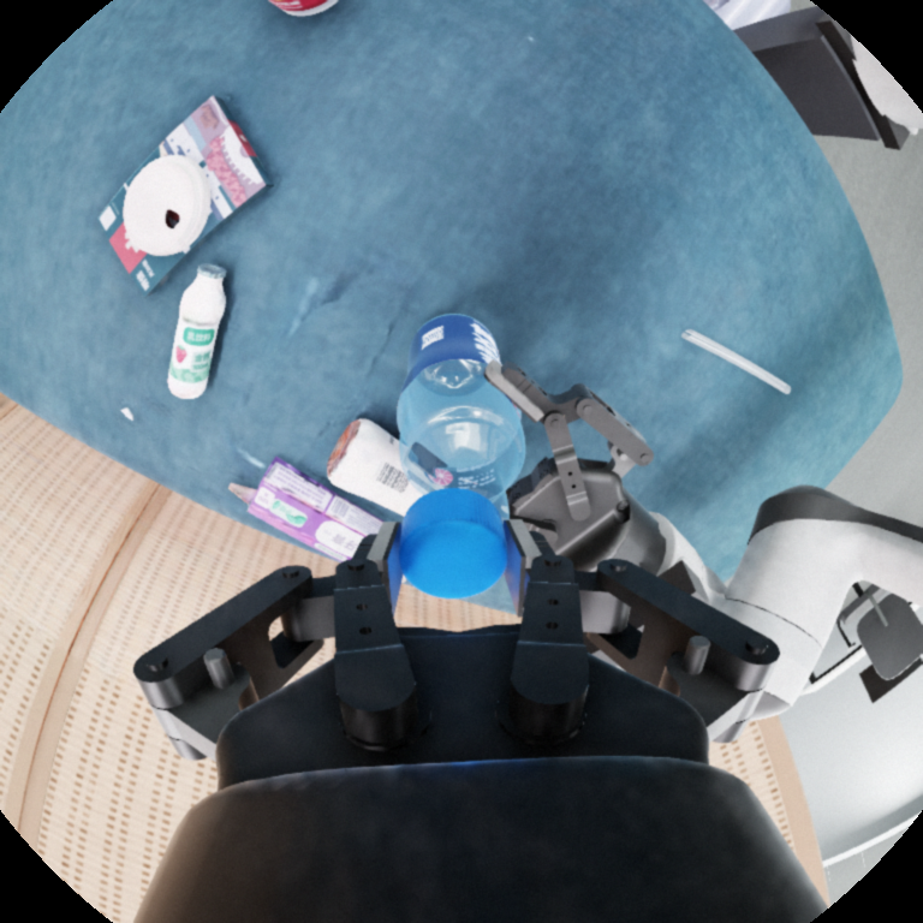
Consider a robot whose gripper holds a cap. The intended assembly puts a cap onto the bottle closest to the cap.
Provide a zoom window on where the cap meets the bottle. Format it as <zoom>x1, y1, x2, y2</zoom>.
<zoom>330, 390, 550, 610</zoom>
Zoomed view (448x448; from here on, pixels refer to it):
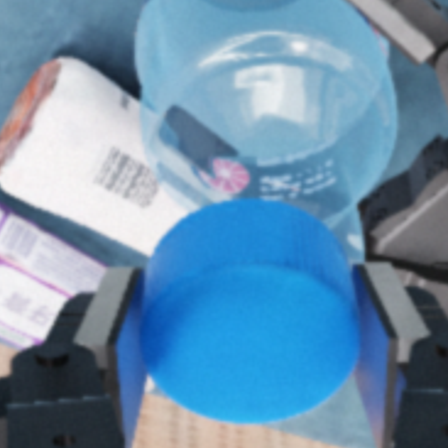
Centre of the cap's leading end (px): (248, 284)
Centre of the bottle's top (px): (282, 263)
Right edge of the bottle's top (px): (365, 256)
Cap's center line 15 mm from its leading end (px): (250, 334)
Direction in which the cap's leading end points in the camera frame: [-0.04, -0.47, 0.88]
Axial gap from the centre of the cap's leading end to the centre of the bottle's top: 6 mm
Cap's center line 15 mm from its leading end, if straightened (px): (252, 343)
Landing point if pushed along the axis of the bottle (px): (247, 264)

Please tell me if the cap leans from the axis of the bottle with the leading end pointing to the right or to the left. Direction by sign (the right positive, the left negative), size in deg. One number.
1

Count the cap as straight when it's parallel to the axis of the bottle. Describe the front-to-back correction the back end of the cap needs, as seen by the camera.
Leaning away from the camera

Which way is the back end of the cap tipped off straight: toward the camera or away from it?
The back end is tipped toward the camera.
